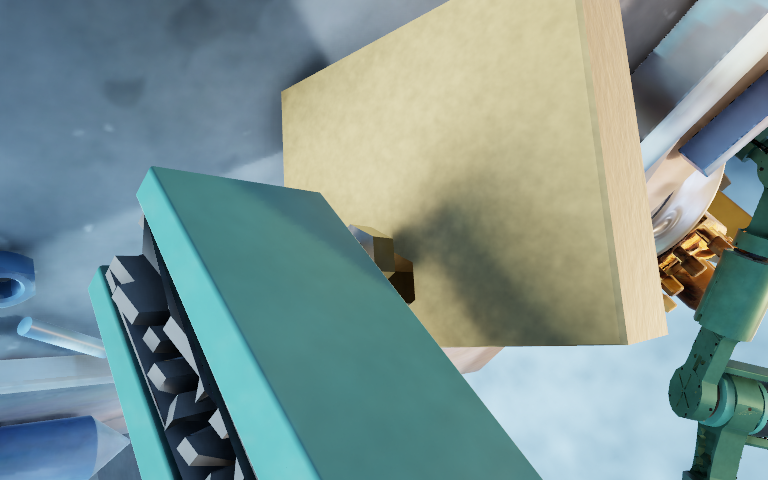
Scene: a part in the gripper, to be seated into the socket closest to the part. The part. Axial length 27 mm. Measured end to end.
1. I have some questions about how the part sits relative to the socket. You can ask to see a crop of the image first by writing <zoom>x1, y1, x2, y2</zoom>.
<zoom>290, 120, 520, 350</zoom>
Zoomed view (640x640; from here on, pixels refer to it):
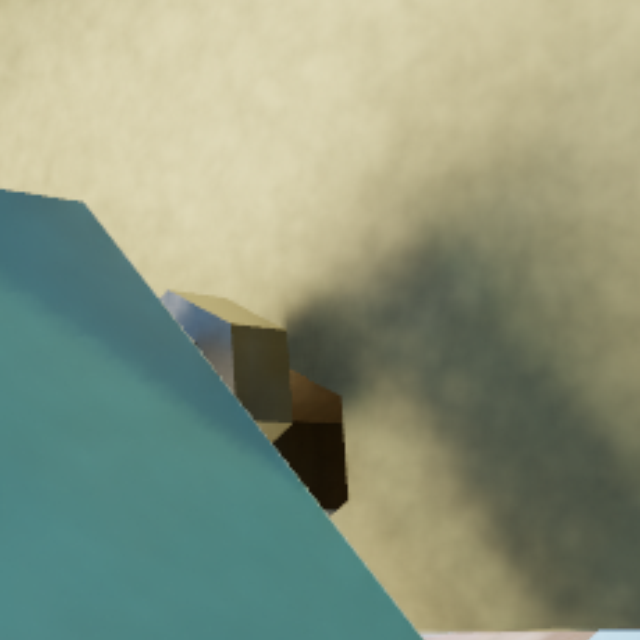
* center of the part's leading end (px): [229, 386]
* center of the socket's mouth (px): [274, 456]
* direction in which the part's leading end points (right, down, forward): [0.66, 0.07, 0.75]
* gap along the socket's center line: 7.1 mm
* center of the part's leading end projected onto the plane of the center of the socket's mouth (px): [302, 391]
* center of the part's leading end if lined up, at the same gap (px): [201, 455]
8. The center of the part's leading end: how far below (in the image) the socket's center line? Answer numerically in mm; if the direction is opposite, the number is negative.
-4.4
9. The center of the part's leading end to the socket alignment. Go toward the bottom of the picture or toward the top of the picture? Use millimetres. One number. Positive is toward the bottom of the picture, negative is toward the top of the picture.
+4.4
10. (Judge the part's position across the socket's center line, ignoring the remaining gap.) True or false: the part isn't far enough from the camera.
True
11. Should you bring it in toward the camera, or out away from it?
Out away from it
